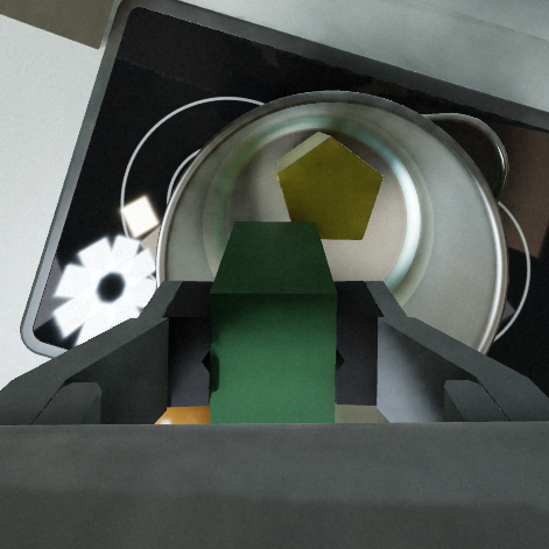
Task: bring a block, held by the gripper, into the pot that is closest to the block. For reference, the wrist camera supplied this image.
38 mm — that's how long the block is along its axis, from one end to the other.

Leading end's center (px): (274, 277)
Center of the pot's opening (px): (332, 267)
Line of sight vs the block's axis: 30.4°
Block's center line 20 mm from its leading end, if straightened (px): (273, 316)

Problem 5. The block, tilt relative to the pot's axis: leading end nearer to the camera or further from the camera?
Nearer

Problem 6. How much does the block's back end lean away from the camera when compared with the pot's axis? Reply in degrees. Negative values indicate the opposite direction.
+3.4
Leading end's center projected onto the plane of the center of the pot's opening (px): (275, 271)
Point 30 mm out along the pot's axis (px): (352, 326)

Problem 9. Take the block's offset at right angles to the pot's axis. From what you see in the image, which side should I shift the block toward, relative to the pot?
The right
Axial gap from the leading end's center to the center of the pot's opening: 4 mm
